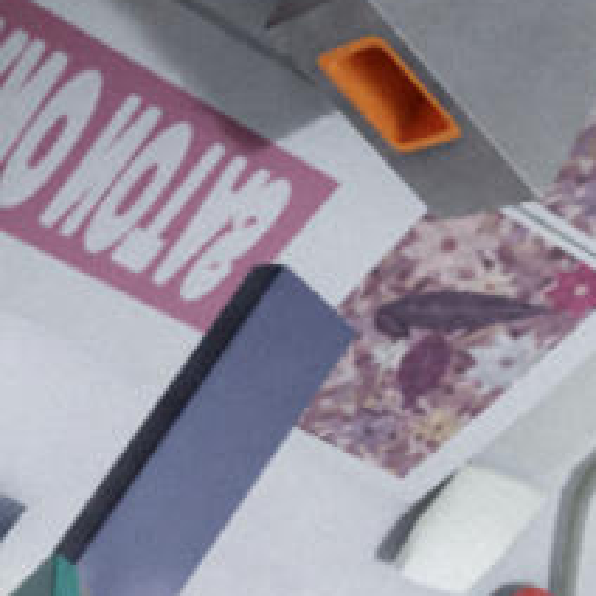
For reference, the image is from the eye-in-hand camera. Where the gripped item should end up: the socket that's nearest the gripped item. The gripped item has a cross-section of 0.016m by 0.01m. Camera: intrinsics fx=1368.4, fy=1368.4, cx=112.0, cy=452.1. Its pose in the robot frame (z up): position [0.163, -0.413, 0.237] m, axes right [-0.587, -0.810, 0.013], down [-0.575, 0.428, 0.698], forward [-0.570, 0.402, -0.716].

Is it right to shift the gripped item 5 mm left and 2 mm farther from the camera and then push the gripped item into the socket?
No. Swing the gripped item's tail end 4° right and 10° closer to the camera, pivoting on its leading end. Twist it 3° clockwise, as seen from its tail end. Then make that move, and push it straight in.
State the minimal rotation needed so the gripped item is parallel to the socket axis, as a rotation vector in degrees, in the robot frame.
[10, 2, -2]
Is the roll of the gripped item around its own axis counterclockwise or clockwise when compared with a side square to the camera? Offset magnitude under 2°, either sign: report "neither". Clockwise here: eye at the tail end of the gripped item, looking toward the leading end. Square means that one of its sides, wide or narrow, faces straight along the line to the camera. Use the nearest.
clockwise
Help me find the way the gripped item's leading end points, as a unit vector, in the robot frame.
[0.05, -0.75, -0.66]
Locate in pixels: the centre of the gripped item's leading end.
[307, 296]
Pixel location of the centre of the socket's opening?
[388, 96]
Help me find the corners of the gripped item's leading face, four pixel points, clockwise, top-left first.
[251, 261], [285, 260], [363, 332], [326, 330]
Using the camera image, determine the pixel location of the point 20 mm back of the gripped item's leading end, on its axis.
[228, 410]
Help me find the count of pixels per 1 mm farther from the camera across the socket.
4.1
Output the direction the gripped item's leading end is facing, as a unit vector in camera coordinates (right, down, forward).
[0.57, -0.81, 0.14]
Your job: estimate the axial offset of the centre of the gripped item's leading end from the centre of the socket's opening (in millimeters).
37
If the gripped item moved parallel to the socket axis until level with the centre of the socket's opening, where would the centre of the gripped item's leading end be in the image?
[418, 104]
